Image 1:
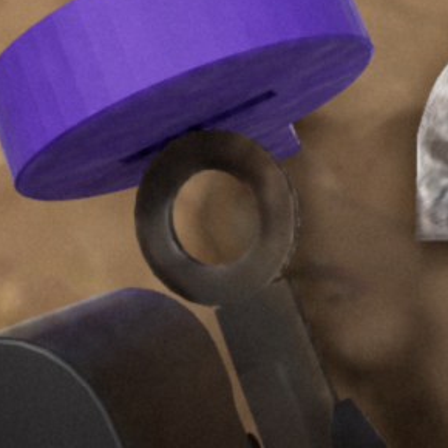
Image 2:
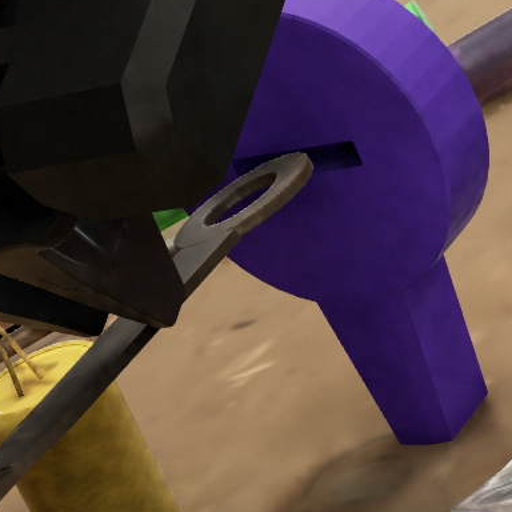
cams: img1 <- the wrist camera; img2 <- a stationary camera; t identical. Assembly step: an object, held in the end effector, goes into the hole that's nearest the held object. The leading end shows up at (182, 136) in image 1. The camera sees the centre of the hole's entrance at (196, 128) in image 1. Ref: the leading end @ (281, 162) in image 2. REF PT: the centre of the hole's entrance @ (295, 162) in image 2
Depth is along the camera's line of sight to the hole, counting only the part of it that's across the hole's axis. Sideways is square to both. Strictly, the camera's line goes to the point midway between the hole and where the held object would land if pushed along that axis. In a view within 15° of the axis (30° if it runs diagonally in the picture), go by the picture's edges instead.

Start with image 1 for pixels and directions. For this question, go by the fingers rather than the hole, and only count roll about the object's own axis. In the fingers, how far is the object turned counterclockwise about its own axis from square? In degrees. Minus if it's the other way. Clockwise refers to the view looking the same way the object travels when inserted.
10.1

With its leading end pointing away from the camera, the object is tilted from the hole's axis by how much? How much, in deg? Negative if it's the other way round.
-1.7

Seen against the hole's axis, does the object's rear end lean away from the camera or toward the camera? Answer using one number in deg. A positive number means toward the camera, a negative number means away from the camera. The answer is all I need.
-1.7

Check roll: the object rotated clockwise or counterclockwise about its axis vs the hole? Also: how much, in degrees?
10.6° counterclockwise

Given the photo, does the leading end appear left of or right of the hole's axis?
left

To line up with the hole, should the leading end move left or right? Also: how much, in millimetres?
4 mm right

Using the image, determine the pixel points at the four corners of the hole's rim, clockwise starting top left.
(116, 161), (270, 89), (278, 94), (127, 164)

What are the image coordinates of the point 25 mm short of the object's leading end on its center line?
(222, 240)

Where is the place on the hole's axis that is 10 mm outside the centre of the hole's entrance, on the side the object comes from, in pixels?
(212, 169)

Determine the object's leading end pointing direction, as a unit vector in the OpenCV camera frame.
[-0.35, -0.93, 0.14]

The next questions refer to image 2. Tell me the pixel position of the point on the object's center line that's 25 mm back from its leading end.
(232, 216)

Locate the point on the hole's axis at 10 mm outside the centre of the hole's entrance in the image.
(276, 183)

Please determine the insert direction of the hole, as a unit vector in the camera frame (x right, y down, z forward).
[0.47, -0.52, 0.71]

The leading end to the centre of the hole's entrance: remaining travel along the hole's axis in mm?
1 mm

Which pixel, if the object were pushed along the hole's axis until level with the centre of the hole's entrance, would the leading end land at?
(283, 160)

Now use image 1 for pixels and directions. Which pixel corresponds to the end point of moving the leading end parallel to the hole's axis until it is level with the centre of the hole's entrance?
(181, 134)
